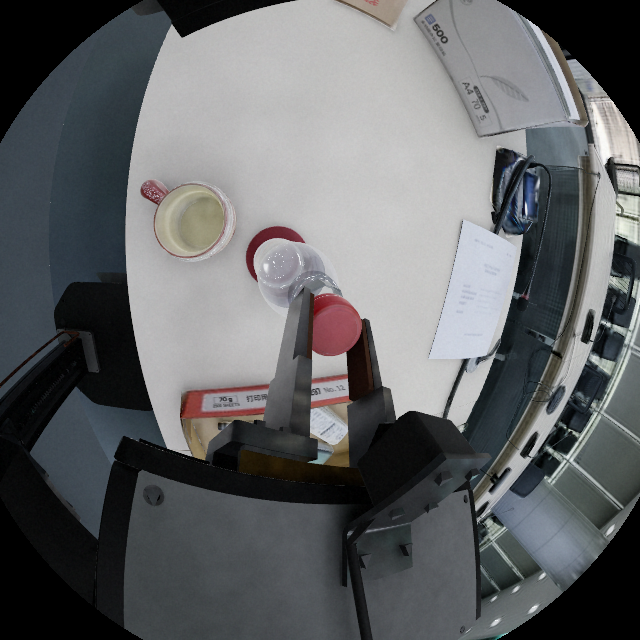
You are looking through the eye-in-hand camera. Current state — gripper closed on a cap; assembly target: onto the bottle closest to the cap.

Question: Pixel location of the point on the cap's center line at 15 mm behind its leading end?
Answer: (333, 330)
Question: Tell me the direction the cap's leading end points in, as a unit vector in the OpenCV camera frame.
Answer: [-0.24, -0.40, 0.89]
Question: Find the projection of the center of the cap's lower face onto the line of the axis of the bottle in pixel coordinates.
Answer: (325, 308)
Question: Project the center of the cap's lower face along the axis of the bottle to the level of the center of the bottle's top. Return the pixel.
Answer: (324, 317)
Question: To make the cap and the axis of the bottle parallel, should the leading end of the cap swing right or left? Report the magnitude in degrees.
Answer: left, 2°
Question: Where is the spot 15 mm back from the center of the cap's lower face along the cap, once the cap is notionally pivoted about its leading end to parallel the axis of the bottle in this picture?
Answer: (334, 328)
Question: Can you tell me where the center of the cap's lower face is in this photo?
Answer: (326, 318)
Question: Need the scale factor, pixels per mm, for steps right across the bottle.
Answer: 1.7
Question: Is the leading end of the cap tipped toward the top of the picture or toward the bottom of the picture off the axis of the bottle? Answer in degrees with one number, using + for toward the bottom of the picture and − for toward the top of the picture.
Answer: -3
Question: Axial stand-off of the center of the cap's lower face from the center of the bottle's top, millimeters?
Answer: 3 mm
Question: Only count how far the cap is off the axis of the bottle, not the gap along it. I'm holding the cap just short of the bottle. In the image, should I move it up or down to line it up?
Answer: up
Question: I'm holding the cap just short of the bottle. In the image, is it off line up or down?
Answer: down
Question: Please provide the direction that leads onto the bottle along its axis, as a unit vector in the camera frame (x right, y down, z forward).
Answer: [-0.29, -0.34, 0.90]
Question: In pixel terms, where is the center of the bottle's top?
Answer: (324, 306)
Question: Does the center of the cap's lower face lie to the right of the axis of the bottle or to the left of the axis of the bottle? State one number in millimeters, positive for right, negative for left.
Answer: 0
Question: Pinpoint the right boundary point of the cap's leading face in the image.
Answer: (351, 316)
